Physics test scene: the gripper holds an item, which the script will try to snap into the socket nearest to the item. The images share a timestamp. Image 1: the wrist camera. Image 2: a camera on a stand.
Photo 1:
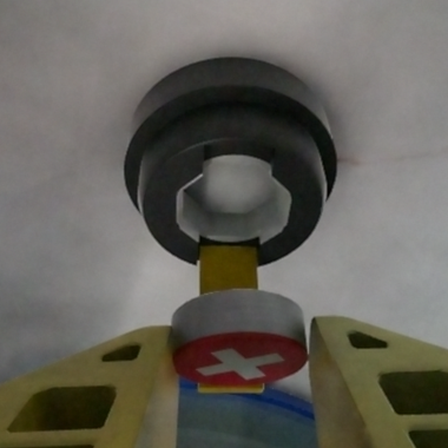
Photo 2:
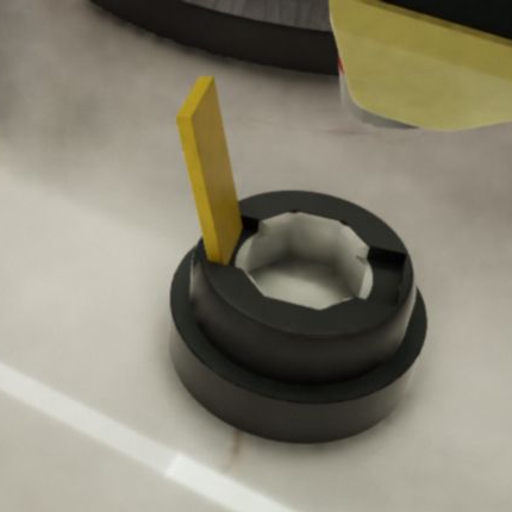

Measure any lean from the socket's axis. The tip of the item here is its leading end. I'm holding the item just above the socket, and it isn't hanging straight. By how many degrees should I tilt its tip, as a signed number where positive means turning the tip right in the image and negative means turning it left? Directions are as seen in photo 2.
-13.4°

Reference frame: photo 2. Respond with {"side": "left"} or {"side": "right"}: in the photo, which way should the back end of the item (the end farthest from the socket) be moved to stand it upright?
{"side": "right"}

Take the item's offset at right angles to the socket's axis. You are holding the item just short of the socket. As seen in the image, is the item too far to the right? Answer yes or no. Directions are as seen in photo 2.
Yes

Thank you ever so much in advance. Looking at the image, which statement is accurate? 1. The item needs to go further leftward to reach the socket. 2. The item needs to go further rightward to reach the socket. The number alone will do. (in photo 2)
1
